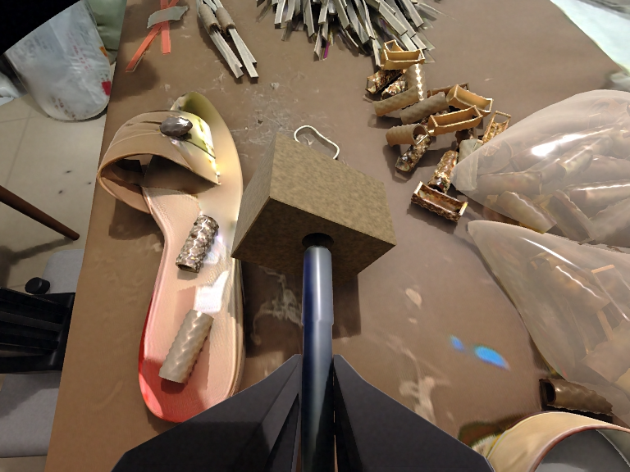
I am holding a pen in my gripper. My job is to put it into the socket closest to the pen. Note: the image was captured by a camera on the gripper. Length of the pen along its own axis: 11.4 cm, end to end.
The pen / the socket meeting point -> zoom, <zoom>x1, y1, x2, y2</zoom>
<zoom>230, 190, 400, 360</zoom>
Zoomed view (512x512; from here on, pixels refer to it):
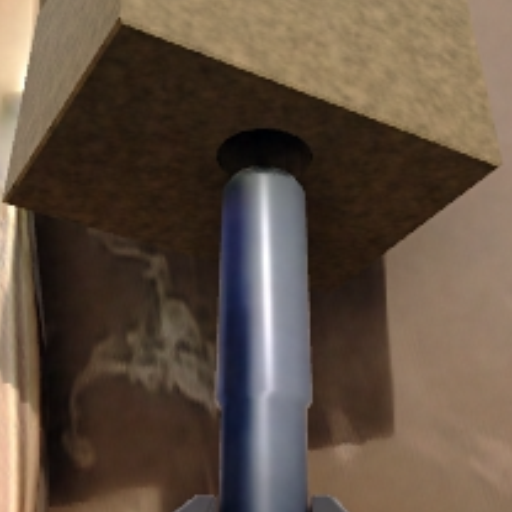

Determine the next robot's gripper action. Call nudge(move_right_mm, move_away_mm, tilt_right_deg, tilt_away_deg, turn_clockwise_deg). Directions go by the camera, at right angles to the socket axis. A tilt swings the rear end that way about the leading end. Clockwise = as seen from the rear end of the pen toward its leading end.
nudge(0.2, -3.7, 1, -6, 0)

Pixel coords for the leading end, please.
(263, 181)

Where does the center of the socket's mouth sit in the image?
(264, 157)

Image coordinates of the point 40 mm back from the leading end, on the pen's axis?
(263, 444)

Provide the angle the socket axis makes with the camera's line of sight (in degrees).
53 deg

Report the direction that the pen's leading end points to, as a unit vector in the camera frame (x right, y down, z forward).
[0.00, -0.85, 0.52]

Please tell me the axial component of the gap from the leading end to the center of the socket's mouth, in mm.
1.7 mm

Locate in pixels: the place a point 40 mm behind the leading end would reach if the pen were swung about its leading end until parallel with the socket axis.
(268, 433)

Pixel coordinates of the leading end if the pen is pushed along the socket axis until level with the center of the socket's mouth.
(263, 172)

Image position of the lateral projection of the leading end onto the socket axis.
(264, 166)
